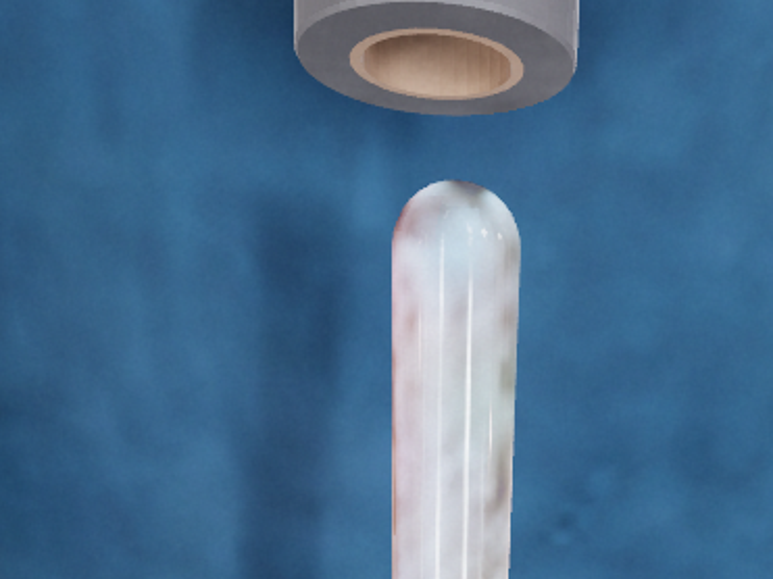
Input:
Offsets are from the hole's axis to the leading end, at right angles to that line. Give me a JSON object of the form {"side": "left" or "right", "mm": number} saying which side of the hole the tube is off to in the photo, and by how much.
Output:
{"side": "right", "mm": 3}

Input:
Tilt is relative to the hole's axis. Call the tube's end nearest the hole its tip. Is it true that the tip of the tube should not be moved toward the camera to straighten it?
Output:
Yes
